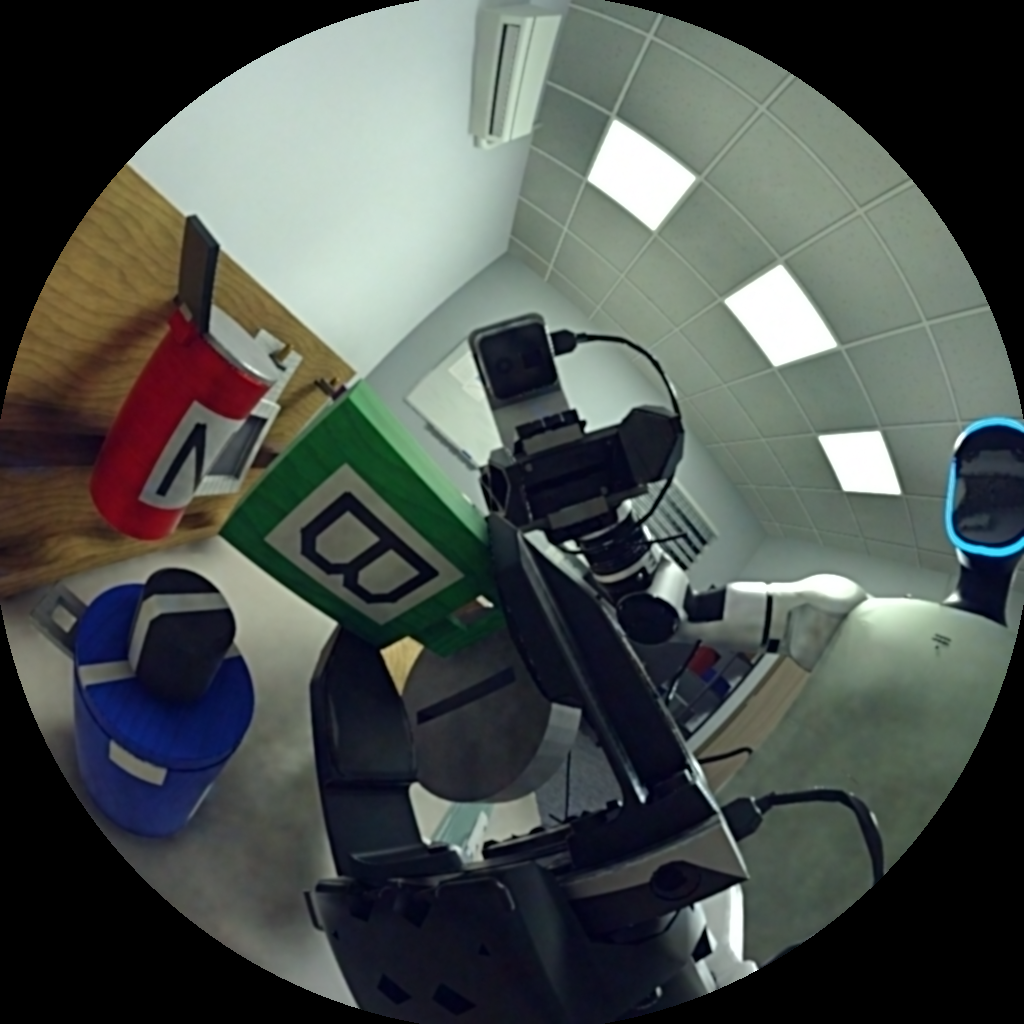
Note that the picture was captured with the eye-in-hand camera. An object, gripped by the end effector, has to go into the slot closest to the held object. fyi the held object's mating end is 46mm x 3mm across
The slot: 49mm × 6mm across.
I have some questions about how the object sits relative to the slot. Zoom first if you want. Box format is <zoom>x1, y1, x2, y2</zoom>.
<zoom>170, 300, 670, 800</zoom>
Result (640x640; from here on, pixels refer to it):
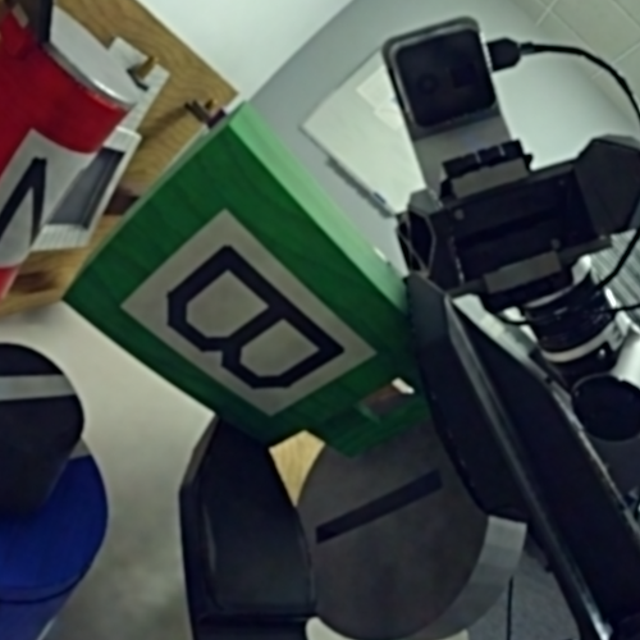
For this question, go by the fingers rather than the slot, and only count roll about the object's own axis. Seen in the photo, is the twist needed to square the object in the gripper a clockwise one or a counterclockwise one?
It's a counterclockwise twist.
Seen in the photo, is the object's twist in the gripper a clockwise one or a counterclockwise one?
It's a clockwise twist.
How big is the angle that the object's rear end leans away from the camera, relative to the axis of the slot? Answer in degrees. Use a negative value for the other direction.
-5
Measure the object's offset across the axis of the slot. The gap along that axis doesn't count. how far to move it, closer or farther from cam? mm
farther, 7.5 mm
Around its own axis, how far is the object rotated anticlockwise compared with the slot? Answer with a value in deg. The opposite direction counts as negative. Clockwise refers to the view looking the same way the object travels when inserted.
2
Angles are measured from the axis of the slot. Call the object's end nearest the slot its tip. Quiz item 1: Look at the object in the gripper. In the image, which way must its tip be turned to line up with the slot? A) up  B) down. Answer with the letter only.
A
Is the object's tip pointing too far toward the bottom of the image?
Yes
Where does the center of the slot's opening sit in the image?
(372, 511)
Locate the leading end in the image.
(416, 420)
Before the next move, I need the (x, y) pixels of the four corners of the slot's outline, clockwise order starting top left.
(315, 527), (438, 467), (443, 487), (316, 544)
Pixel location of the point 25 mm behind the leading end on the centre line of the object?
(358, 375)
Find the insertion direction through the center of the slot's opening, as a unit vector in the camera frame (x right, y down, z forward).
[0.61, 0.57, 0.56]
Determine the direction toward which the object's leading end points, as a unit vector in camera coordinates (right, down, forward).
[0.51, 0.63, 0.59]
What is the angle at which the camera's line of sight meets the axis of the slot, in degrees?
47 degrees
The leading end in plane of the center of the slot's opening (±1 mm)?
No
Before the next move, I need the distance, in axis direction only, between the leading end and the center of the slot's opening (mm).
5.6 mm
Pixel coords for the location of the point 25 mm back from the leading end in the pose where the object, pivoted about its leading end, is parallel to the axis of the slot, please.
(348, 381)
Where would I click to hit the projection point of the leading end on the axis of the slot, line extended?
(357, 506)
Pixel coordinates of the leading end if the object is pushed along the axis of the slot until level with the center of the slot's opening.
(429, 428)
